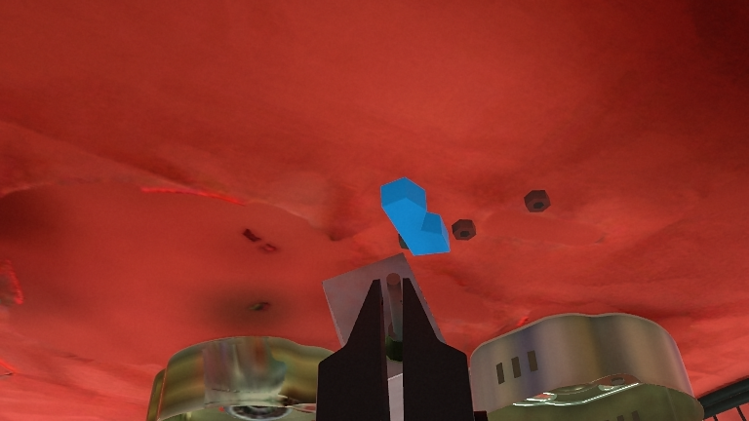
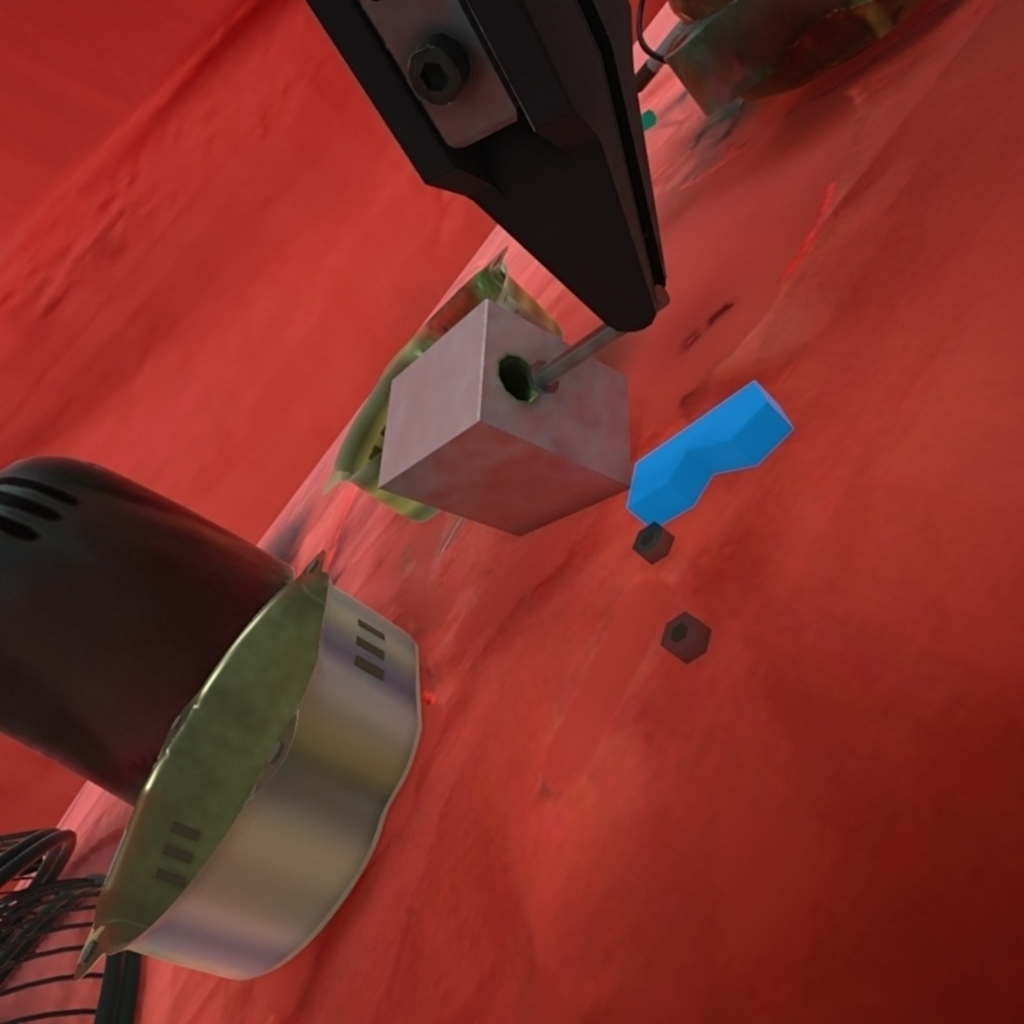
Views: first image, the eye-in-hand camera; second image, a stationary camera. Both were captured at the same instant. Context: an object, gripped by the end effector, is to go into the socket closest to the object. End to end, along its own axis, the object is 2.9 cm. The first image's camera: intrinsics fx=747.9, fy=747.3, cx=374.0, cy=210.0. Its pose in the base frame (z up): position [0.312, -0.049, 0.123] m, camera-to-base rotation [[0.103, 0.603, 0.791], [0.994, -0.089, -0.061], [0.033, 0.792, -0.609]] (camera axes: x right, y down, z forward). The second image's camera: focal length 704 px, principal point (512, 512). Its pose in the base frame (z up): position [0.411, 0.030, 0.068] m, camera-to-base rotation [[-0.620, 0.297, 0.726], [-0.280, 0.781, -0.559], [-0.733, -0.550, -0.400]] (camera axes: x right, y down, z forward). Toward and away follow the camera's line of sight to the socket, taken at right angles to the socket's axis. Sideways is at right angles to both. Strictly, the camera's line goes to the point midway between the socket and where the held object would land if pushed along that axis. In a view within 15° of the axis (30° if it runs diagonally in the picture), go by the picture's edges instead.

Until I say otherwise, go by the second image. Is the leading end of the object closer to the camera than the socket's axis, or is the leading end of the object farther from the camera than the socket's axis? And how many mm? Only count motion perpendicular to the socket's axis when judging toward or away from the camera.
farther, 1 mm
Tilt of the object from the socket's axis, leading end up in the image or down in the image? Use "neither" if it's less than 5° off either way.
neither
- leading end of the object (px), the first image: (400, 333)
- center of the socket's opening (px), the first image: (399, 346)
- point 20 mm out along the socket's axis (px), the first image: (393, 308)
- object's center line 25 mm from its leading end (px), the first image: (394, 286)
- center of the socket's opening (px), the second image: (518, 378)
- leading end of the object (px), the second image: (536, 382)
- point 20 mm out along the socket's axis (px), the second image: (600, 321)
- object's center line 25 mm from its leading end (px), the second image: (642, 308)
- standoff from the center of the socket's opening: 2 mm
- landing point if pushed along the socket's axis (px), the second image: (528, 388)
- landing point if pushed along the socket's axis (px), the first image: (400, 338)
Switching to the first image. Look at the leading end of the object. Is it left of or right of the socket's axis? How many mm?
right, 1 mm
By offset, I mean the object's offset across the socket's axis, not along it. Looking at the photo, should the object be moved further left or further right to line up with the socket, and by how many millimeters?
Further left, 1 mm
